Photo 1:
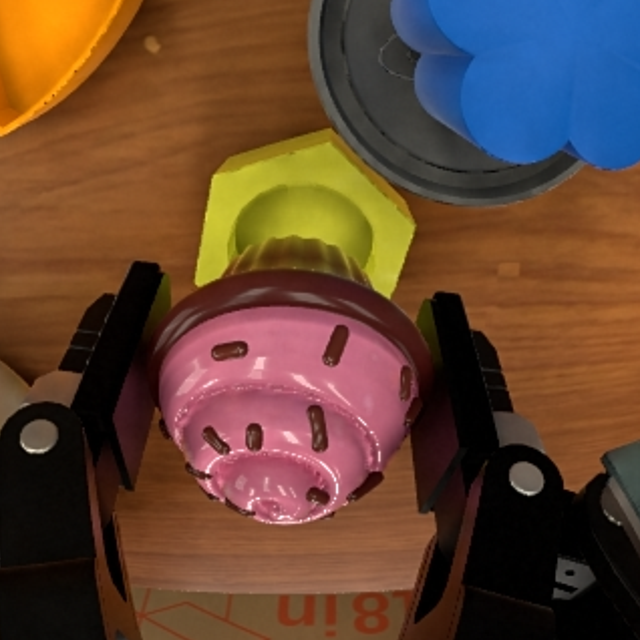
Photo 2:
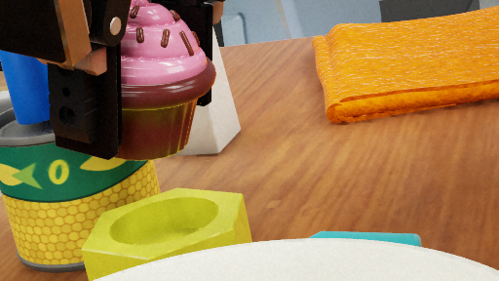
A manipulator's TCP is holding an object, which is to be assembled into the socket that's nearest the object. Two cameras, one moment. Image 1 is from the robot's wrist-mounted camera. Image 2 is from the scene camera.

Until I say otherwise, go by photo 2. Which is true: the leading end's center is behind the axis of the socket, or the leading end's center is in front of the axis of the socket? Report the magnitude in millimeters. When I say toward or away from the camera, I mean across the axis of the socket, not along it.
Behind, 1 mm

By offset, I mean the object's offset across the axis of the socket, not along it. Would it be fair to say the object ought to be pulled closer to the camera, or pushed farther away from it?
pulled

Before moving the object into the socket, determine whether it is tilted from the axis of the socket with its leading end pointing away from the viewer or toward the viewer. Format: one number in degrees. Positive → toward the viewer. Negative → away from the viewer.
-6.4

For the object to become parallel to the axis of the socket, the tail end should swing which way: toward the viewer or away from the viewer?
Away

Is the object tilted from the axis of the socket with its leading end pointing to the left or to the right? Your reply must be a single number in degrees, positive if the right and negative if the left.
-11.2

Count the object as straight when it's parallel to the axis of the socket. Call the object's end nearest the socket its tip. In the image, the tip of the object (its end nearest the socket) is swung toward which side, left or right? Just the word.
left

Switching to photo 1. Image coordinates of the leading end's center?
[295, 297]

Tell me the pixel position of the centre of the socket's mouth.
[301, 254]

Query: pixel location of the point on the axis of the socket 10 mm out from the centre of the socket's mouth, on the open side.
[299, 269]

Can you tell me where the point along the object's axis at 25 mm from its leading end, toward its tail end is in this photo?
[289, 385]

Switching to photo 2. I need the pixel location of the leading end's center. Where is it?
[141, 142]

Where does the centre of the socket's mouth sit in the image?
[163, 219]

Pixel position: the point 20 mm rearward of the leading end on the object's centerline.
[140, 89]

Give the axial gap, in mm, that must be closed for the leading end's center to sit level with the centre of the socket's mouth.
30 mm

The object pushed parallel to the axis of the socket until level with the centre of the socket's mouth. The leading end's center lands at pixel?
[158, 219]

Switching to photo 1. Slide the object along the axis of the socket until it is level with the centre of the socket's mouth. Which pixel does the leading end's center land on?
[302, 247]
